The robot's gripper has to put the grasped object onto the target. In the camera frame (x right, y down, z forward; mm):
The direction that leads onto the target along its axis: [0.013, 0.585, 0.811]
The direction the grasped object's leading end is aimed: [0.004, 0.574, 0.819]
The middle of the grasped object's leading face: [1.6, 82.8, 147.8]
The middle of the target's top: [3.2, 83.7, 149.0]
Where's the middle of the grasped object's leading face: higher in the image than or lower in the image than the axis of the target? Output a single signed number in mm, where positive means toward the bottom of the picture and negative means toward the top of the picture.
0.0

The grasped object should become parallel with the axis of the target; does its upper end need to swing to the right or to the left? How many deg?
0.5 deg left

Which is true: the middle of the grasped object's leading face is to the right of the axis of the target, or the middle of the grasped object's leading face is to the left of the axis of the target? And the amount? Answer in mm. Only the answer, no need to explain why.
1.6 mm left

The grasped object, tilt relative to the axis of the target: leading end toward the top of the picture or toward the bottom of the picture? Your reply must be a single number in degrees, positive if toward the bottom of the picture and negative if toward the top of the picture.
-0.8
